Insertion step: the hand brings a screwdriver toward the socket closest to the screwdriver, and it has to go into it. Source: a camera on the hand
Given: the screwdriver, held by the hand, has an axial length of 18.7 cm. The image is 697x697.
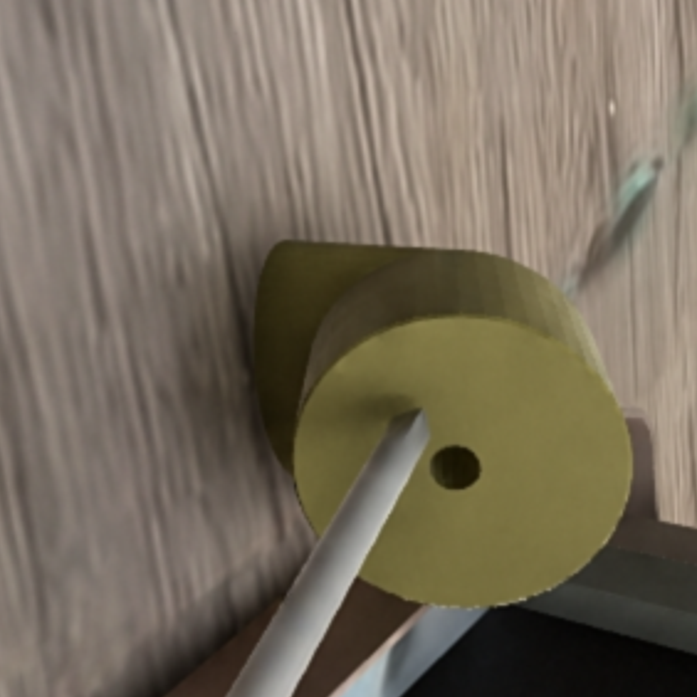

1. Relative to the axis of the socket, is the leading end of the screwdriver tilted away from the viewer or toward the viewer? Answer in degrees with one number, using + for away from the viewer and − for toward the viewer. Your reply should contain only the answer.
-7.2
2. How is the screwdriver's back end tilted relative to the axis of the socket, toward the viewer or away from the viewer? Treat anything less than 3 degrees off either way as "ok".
away
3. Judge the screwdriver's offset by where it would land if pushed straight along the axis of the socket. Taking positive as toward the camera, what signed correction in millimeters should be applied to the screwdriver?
-8 mm
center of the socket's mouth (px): [455, 467]
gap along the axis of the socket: 1 mm
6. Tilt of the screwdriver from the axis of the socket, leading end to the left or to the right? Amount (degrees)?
right, 15.3 degrees
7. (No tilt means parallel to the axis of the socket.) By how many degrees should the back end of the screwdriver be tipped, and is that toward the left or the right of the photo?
15.3°, toward the right.
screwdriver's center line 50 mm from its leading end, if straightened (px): [422, 618]
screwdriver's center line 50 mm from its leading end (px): [282, 658]
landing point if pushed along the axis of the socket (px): [420, 407]
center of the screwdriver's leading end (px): [420, 411]
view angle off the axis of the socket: 24.4 degrees
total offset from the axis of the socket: 9 mm
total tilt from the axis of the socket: 16.9 degrees
